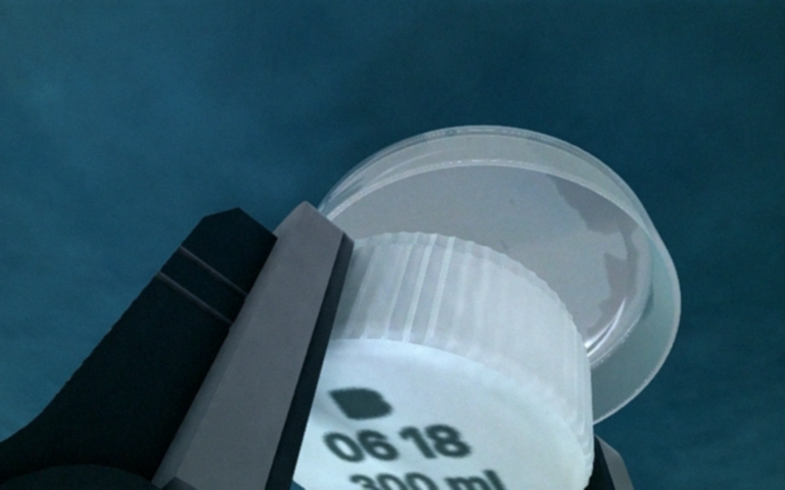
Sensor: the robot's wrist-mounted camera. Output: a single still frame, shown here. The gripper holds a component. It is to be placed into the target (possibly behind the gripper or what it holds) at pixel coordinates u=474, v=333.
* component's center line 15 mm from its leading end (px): (408, 439)
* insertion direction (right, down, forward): [0.09, -0.57, 0.82]
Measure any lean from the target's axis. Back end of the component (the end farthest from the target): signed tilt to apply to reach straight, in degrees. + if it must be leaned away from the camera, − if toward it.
-4°
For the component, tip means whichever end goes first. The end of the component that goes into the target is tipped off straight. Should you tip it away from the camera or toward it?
away
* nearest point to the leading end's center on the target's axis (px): (476, 378)
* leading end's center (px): (430, 342)
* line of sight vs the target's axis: 44 degrees
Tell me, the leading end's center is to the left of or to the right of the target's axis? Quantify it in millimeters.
left, 6 mm
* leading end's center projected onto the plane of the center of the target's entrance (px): (432, 299)
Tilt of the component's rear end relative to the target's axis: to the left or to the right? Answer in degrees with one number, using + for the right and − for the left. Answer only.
-8
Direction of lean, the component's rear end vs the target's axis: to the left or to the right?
left
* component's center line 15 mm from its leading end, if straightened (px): (425, 435)
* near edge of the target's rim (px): (479, 164)
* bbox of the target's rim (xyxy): [291, 165, 672, 447]
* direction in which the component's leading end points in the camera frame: [0.22, -0.62, 0.75]
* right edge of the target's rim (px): (670, 336)
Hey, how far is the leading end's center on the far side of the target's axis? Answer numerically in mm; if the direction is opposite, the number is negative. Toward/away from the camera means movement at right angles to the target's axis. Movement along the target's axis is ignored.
-7
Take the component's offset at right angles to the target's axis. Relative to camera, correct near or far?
Far
